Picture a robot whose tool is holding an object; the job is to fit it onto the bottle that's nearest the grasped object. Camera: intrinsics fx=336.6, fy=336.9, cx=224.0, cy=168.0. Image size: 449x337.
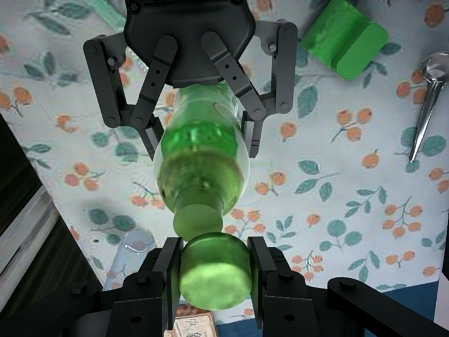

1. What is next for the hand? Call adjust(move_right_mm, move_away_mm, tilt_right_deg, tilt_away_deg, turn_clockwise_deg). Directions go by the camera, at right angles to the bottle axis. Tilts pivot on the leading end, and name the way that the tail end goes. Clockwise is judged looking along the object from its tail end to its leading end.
adjust(-8.9, 0.3, 0, -3, 0)
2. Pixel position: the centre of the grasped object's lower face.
[215, 257]
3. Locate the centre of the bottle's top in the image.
[198, 224]
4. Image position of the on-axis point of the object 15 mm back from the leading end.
[215, 285]
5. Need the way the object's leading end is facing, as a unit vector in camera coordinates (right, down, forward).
[-0.02, -0.52, 0.85]
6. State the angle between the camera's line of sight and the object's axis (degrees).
46.4 degrees
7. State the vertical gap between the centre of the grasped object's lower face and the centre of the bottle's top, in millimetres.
22.8 mm
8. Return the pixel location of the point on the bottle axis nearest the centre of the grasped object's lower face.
[195, 257]
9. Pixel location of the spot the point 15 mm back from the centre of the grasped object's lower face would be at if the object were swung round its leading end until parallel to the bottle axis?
[215, 283]
